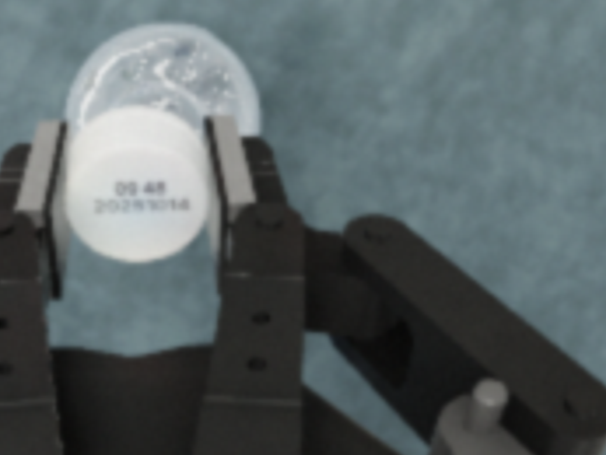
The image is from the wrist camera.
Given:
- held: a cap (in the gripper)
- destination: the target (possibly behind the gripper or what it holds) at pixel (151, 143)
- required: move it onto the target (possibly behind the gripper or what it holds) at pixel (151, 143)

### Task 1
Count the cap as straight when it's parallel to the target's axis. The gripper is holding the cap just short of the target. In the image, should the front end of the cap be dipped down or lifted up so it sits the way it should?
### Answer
down
